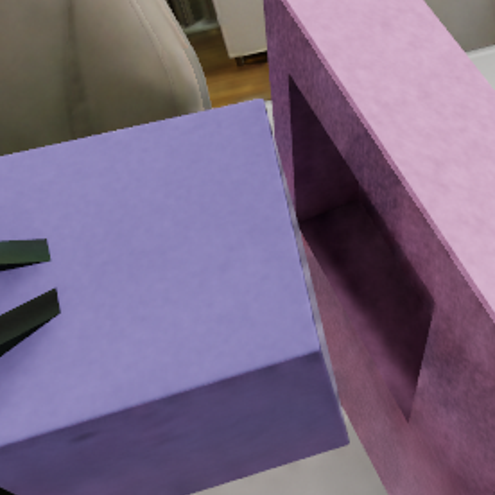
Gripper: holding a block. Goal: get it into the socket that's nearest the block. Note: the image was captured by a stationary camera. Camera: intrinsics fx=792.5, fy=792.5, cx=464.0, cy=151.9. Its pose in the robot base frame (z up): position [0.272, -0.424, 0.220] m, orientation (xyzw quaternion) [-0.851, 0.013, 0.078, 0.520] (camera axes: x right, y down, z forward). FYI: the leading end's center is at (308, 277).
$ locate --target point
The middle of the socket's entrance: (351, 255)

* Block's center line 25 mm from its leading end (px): (193, 307)
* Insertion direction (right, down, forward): [0.84, -0.35, 0.41]
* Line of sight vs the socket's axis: 76°
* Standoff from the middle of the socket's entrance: 12 mm
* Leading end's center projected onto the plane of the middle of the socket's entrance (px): (355, 256)
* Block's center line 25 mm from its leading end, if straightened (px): (198, 326)

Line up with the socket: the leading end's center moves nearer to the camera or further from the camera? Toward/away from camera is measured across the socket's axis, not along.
Further

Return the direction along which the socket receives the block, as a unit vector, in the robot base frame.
[0.82, 0.57, 0.00]

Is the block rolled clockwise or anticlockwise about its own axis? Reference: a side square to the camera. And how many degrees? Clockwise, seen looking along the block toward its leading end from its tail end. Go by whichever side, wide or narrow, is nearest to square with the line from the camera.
27° anticlockwise

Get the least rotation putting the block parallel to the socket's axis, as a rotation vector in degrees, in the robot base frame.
[1, -1, 15]

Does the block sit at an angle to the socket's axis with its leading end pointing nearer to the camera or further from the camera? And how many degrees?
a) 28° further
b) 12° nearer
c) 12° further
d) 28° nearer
b

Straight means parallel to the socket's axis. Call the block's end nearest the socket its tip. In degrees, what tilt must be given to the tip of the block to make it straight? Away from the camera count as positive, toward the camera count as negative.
+12°

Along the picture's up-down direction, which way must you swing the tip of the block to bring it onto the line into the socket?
Upward

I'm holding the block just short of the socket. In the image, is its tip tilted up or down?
Down
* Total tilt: 15°
